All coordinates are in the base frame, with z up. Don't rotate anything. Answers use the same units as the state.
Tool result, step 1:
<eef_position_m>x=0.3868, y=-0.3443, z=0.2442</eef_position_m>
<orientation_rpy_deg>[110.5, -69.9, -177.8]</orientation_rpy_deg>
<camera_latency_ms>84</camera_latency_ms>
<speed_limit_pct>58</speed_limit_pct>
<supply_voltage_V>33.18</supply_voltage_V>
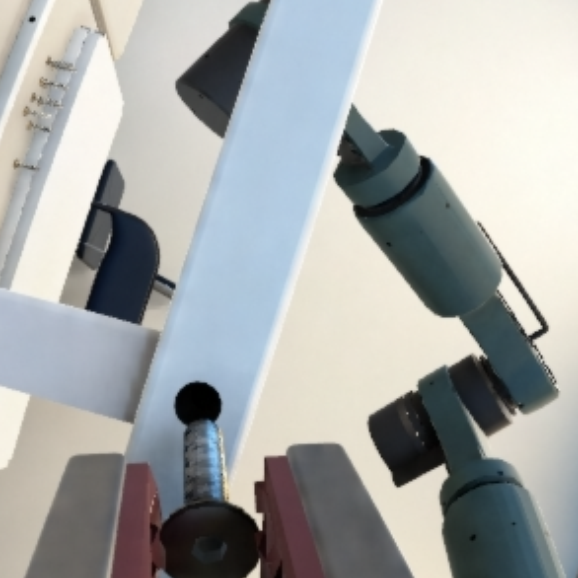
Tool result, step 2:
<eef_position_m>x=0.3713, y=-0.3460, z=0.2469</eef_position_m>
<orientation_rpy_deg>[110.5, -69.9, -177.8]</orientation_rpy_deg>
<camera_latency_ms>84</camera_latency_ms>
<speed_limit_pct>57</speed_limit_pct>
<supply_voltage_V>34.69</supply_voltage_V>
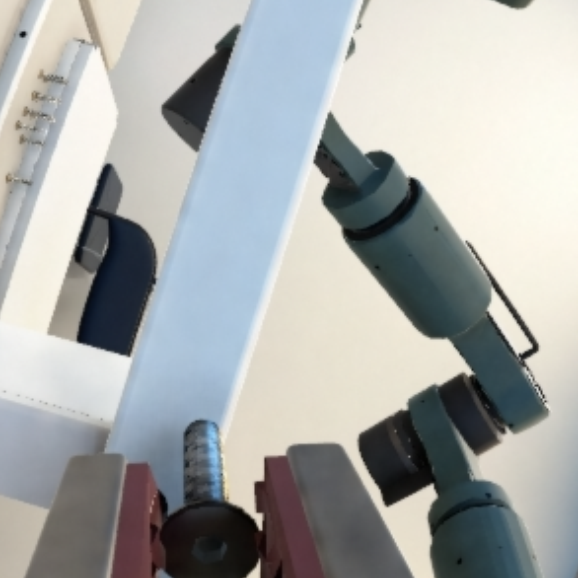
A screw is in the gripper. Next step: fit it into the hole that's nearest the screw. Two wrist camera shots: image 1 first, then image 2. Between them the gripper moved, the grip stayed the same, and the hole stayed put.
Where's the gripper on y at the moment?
-0.3460
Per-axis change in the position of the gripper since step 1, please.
x=-0.0155, y=-0.0017, z=0.0027
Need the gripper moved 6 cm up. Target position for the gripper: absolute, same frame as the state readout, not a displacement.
x=0.3713, y=-0.3460, z=0.3069
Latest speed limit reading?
57%
